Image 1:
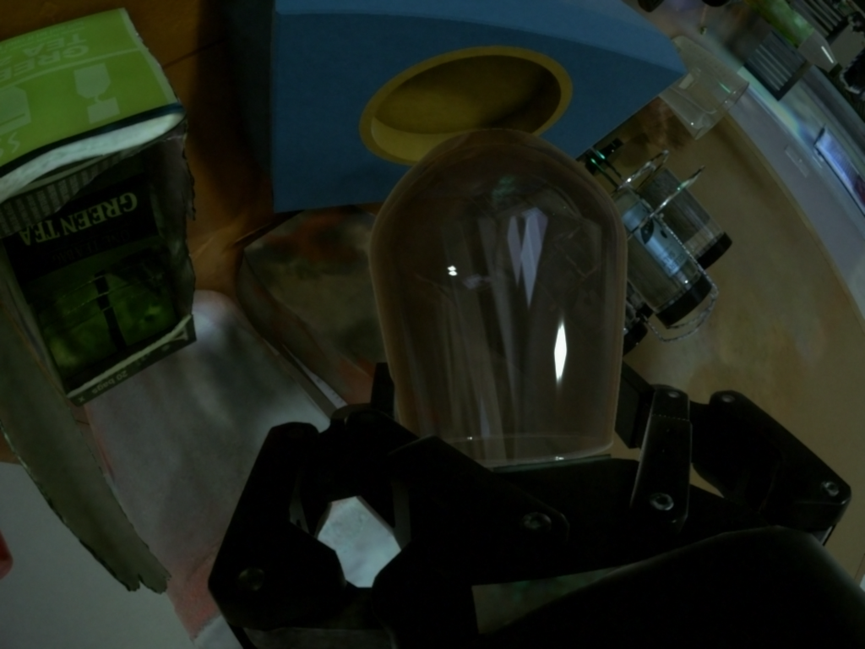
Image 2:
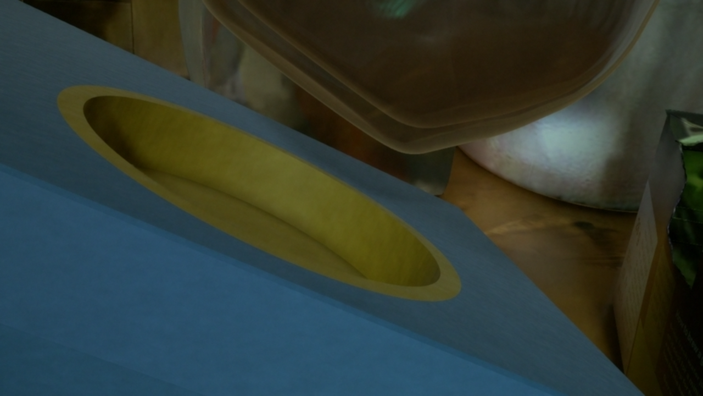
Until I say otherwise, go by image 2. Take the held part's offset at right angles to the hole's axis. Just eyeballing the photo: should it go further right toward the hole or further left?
It should go further right.
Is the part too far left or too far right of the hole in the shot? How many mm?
Left, 3 mm
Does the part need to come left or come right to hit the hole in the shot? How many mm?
Right, 3 mm
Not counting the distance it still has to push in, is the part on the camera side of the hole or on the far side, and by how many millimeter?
On the camera side, 1 mm.
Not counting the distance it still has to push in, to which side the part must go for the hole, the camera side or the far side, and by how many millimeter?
To the far side, 1 mm.
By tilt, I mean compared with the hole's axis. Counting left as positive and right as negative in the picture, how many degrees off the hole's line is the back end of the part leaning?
-10°
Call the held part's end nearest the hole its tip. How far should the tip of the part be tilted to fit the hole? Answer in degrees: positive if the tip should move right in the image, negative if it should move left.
+10°
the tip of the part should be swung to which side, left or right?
right
